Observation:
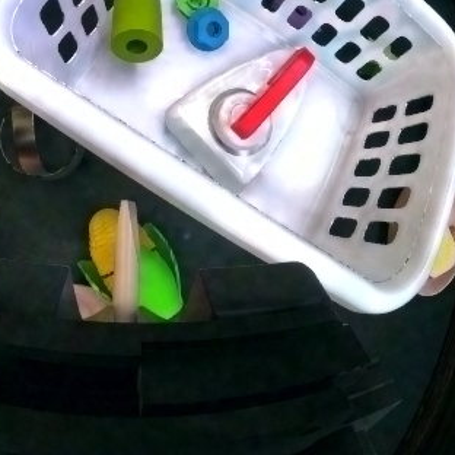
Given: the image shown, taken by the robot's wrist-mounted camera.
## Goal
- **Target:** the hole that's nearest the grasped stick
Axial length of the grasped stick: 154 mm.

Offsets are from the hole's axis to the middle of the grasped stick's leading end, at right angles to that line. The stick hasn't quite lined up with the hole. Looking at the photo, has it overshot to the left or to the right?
It has overshot to the left.
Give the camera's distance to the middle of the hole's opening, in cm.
20.8 cm
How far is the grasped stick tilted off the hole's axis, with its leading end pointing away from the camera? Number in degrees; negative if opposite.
-10.8
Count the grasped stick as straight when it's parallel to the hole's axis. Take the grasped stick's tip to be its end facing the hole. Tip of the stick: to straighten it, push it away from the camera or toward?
Away
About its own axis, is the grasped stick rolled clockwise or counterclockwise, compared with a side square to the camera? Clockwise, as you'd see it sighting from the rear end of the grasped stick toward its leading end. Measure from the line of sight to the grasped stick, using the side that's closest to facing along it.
Counterclockwise
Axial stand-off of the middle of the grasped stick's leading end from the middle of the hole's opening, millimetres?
96.0 mm
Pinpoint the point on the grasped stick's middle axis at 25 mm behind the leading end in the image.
(127,253)
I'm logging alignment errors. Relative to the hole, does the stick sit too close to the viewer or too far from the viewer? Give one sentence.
It sits too close to the viewer.
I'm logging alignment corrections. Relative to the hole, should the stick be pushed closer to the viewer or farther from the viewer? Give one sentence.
It should be pushed farther from the viewer.
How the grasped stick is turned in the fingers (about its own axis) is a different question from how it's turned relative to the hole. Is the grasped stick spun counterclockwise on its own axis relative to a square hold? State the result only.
Yes
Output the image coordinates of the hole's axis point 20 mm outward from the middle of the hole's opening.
(136,72)
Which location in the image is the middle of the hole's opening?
(136,46)
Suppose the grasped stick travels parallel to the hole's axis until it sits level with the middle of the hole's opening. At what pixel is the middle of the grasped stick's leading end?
(131,44)
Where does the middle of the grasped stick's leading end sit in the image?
(128,201)
